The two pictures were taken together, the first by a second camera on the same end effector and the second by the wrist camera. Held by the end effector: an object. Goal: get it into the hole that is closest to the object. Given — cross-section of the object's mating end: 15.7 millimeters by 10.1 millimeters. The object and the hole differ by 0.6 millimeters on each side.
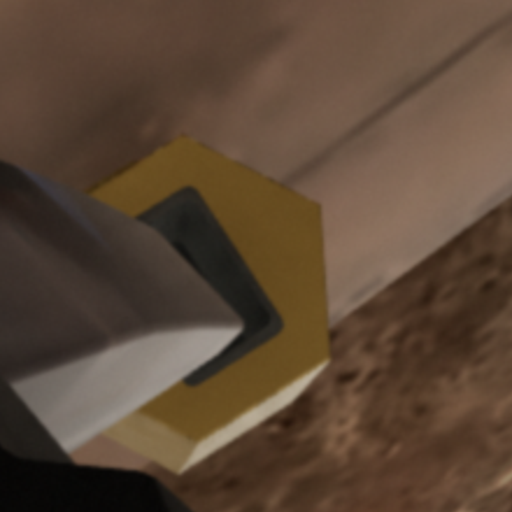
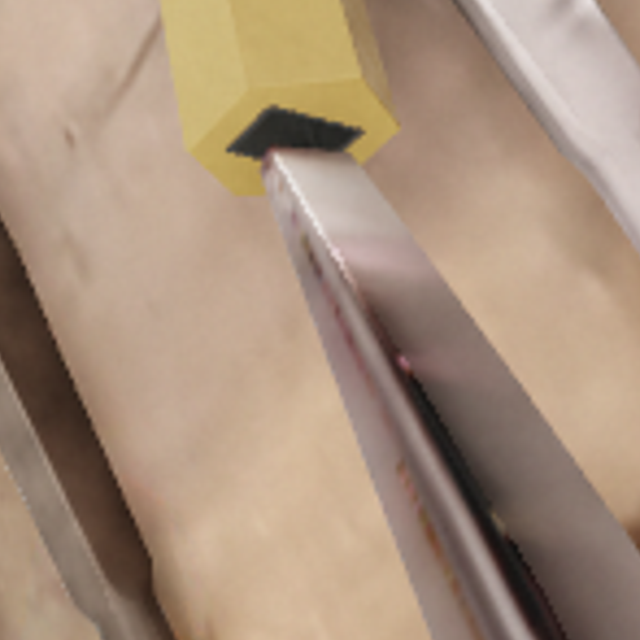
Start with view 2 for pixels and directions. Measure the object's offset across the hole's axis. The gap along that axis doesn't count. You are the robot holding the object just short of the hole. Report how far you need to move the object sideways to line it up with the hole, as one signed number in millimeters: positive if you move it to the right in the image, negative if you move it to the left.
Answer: -0.6 mm
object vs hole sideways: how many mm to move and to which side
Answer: 0.6 mm, left
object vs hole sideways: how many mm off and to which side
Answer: 0.6 mm, right
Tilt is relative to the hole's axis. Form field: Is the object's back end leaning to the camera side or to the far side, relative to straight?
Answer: The back end leans 15° to the camera side.
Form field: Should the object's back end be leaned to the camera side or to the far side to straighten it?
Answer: The back end should be leaned 15° to the far side.
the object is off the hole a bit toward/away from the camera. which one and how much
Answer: toward, 1.8 mm
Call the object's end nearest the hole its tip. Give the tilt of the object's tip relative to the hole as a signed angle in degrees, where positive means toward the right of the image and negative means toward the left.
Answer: -10°
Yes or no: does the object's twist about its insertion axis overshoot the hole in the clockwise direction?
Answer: No
